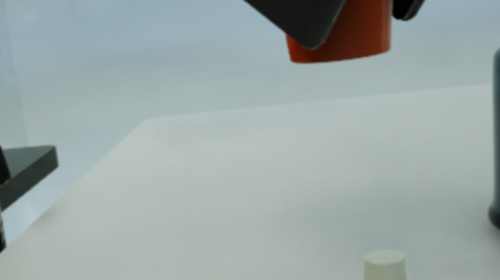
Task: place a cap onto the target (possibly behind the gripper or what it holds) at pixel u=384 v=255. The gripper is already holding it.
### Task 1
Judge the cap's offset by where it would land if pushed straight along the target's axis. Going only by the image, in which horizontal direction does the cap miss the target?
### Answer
Leftward

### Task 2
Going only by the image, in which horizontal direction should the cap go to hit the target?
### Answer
Rightward
